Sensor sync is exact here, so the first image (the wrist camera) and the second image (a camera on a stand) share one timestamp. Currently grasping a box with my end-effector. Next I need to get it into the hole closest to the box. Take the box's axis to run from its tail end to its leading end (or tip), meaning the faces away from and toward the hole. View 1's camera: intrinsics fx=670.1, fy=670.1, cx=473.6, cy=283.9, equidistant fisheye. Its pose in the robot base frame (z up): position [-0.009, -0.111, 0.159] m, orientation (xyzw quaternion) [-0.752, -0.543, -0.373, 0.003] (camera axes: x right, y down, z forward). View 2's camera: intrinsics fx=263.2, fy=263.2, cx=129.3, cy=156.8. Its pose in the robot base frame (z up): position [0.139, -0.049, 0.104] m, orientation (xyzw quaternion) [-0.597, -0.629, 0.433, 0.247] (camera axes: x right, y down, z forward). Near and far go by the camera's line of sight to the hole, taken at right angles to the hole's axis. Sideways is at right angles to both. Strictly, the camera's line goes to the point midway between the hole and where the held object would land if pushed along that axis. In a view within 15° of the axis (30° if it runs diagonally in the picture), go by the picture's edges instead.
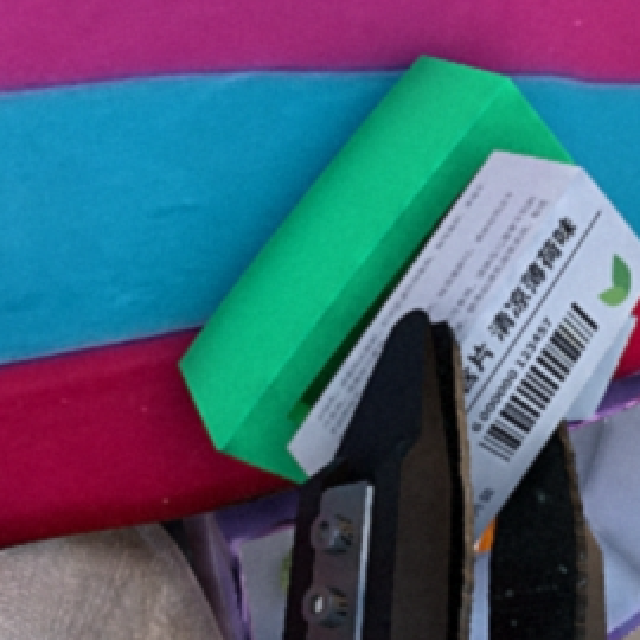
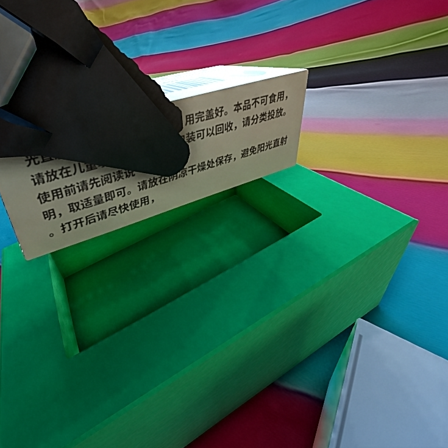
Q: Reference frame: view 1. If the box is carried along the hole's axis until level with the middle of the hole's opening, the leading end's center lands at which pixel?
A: (407, 305)

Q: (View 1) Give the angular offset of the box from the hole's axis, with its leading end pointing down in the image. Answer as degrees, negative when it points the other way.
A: 6

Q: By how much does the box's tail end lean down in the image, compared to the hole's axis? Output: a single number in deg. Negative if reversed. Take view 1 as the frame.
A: -6

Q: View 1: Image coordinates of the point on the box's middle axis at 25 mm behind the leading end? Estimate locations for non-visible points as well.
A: (515, 378)

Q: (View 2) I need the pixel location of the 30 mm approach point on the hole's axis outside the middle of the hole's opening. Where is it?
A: (160, 145)

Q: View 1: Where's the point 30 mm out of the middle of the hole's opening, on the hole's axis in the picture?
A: (507, 385)

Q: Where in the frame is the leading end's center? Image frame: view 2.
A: (153, 179)

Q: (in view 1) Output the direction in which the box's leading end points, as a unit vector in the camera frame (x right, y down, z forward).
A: [-0.58, -0.27, 0.77]

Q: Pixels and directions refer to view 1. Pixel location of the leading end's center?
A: (441, 334)

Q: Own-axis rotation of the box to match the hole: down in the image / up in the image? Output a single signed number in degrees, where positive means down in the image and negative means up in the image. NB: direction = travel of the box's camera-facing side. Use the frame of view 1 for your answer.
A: 1

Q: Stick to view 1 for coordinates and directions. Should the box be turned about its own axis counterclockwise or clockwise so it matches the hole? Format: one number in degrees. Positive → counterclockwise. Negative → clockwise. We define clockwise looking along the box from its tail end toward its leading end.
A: 1

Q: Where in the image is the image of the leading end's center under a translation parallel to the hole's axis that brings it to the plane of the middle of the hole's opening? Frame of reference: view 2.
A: (160, 215)

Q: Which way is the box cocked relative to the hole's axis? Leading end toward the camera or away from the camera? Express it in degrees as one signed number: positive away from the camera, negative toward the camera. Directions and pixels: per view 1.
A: 5

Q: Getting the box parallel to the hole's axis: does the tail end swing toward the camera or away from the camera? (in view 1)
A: Away

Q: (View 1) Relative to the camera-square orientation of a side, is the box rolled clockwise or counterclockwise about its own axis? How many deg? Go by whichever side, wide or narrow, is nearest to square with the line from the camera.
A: Clockwise, 4 deg

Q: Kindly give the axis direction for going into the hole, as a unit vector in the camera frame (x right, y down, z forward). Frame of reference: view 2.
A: [0.21, 0.84, 0.50]

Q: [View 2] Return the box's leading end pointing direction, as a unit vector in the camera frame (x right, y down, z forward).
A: [0.14, 0.91, 0.40]

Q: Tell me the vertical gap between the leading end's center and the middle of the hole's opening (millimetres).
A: 14.6 mm

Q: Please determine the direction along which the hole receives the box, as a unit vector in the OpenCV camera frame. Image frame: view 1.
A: [-0.56, -0.40, 0.72]

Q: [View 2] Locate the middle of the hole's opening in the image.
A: (175, 232)

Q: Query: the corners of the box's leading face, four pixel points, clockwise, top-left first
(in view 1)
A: (492, 148), (574, 238), (397, 500), (284, 447)

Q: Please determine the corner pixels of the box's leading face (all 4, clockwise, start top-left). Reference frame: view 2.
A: (25, 191), (219, 135), (297, 166), (25, 264)

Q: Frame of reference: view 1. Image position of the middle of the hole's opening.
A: (431, 321)

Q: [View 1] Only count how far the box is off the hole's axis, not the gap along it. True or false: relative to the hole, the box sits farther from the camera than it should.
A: False

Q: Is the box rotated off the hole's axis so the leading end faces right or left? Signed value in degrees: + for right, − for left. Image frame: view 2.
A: -4
